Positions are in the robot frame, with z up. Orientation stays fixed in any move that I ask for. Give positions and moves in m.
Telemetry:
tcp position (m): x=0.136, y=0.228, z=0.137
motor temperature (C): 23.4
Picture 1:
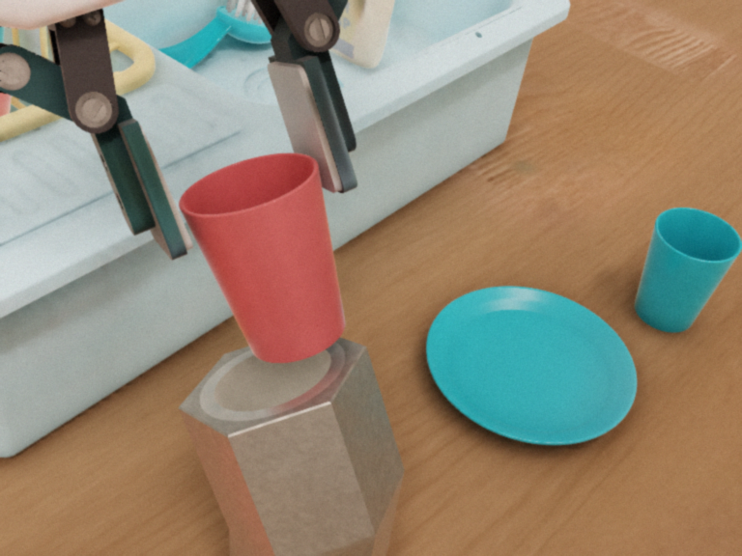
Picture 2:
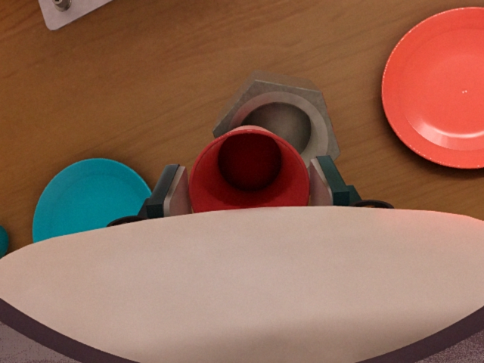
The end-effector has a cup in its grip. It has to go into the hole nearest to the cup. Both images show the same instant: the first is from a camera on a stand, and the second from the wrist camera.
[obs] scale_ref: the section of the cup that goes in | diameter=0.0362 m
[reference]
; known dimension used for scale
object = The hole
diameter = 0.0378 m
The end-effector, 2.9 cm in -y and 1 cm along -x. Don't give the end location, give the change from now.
x=-0.010, y=-0.029, z=0.000
